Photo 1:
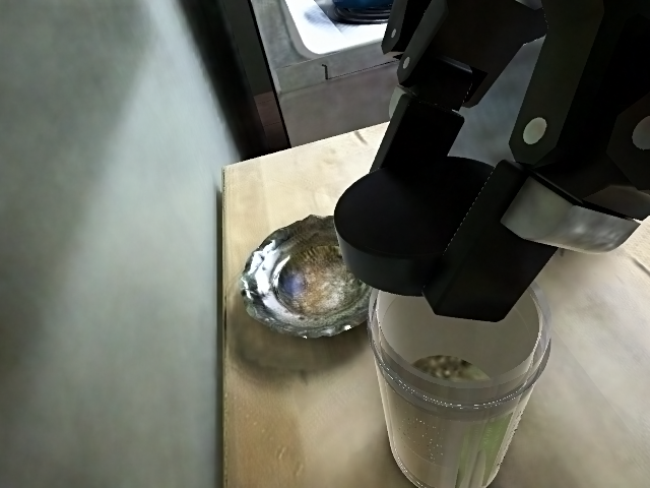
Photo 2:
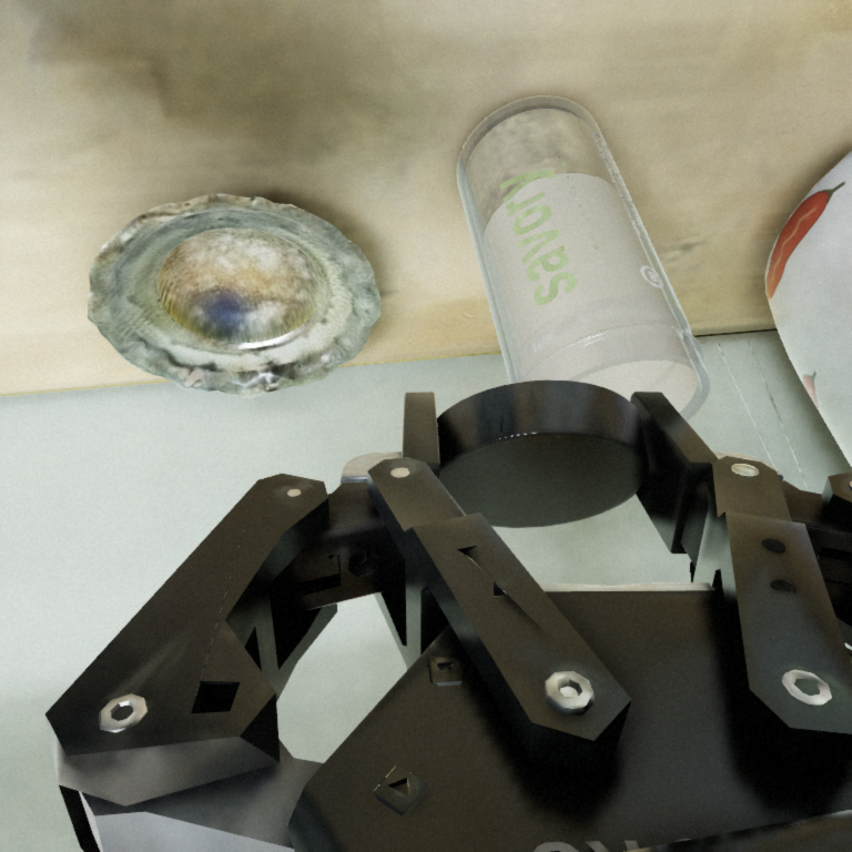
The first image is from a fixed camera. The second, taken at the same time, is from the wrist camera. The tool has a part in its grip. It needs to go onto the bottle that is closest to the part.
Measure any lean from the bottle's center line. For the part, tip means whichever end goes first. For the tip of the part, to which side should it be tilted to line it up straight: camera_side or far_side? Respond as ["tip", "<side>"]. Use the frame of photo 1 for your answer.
["tip", "far_side"]
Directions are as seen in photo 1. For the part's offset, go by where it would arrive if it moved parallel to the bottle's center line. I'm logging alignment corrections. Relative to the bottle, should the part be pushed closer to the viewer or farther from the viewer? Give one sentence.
It should be pushed closer to the viewer.
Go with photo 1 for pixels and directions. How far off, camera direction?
21 mm too far from the camera.
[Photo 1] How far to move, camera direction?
21 mm toward the camera.
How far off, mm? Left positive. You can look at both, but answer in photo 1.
9 mm
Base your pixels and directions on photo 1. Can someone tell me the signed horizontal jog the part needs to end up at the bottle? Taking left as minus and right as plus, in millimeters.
+9 mm
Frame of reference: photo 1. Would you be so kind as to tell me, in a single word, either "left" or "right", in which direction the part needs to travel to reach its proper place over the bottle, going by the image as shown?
right
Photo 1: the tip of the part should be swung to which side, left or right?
left
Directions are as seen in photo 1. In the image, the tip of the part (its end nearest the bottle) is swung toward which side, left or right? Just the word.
right
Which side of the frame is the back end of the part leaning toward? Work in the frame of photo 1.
Left
